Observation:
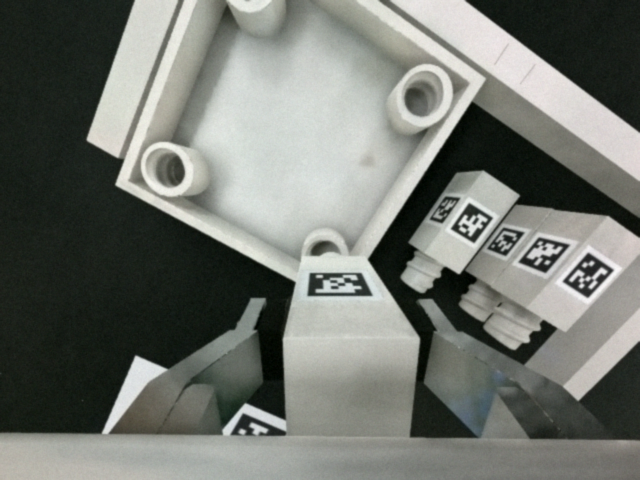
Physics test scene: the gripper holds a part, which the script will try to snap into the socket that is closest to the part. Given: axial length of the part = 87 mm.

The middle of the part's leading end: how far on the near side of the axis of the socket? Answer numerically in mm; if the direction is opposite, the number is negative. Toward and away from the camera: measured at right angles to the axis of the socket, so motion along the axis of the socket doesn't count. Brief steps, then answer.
Leading end at (330, 267), socket at (323, 256)
Gap along the axis ≈ 18.8 mm
Pushed straight in, it lands at (329, 258)
Its miss has a component of 1.9 px to the far side
Scale that way ≈ 1.44 px/mm
Offset = 1.9 / 1.44 = 1.3 mm
Answer: -1.3

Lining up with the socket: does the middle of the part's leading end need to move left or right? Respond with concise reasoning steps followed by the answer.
Leading end at (330, 267), socket at (323, 256)
Gap along the axis ≈ 18.8 mm
Pushed straight in, it lands at (329, 258)
Its miss has a component of 5.5 px right
Scale that way ≈ 1.51 px/mm
Offset = 5.5 / 1.51 = 3.6 mm
Answer: Left
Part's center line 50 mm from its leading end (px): (337, 311)
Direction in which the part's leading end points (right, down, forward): [-0.01, -0.22, 0.98]
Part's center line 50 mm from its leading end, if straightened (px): (336, 312)
